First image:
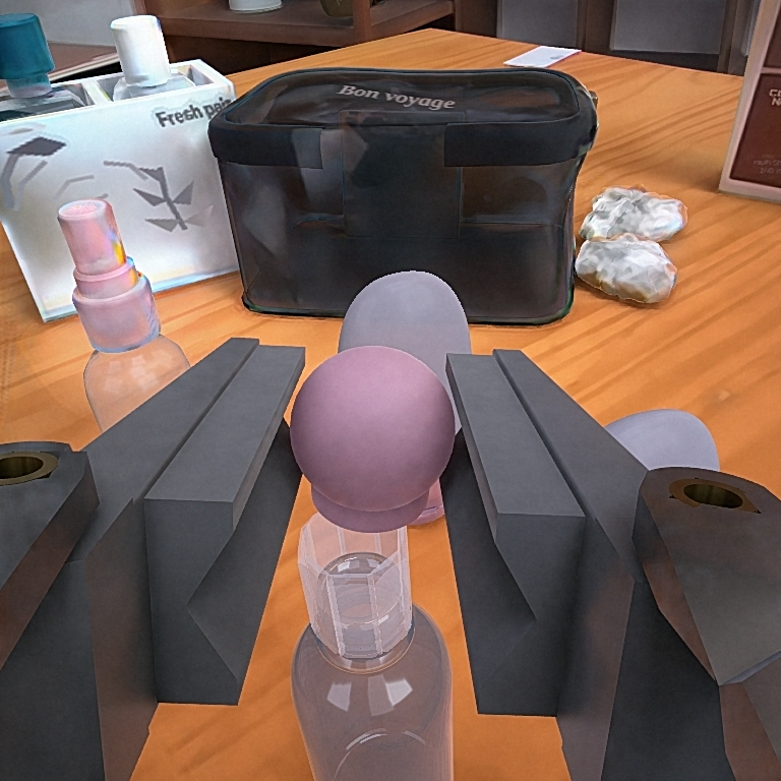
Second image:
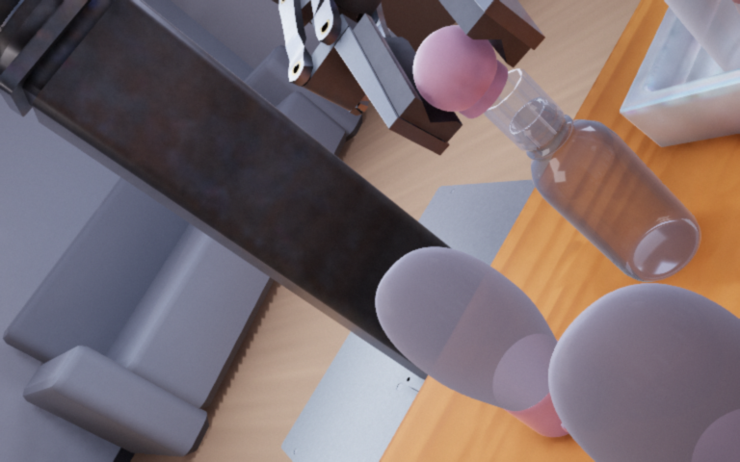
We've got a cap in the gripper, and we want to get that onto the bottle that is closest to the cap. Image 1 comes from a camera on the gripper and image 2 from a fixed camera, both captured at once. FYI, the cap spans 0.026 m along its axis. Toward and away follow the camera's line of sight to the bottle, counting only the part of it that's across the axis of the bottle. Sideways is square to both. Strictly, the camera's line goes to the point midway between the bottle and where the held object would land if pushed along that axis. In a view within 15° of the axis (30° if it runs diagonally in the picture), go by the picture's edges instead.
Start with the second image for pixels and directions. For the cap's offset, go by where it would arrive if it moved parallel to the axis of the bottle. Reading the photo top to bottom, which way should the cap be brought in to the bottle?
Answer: Toward the top
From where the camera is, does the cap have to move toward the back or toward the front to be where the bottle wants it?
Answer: back
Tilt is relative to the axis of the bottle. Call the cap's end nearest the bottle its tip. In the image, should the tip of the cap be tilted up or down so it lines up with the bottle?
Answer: down
